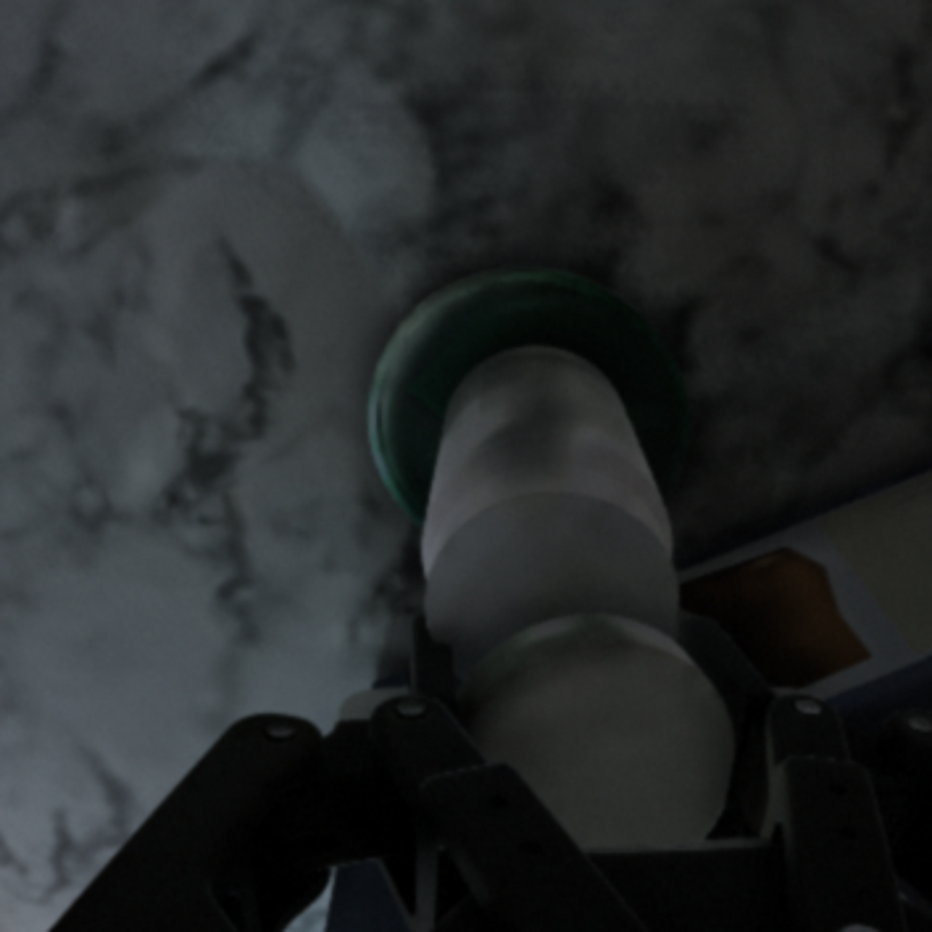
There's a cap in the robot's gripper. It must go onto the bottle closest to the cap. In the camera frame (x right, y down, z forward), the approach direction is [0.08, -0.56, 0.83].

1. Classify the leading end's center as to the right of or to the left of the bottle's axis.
Right
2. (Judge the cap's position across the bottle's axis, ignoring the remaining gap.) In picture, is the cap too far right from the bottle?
Yes
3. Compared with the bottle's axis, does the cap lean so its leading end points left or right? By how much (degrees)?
Left, 8°
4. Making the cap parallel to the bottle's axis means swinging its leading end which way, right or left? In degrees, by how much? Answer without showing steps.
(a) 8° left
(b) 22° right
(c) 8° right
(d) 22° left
c
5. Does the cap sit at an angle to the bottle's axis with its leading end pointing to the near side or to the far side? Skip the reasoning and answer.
Far side
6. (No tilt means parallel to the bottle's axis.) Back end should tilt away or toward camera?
away
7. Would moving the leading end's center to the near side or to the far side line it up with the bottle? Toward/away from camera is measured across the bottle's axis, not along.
Near side
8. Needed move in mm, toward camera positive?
24 mm
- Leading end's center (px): (581, 745)
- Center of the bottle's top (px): (552, 609)
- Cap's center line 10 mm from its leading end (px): (592, 773)
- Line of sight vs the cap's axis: 30°
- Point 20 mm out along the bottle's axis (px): (558, 679)
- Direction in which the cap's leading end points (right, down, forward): [-0.03, -0.35, 0.93]
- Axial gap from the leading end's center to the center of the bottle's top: 8 mm
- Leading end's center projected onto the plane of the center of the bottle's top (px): (578, 717)
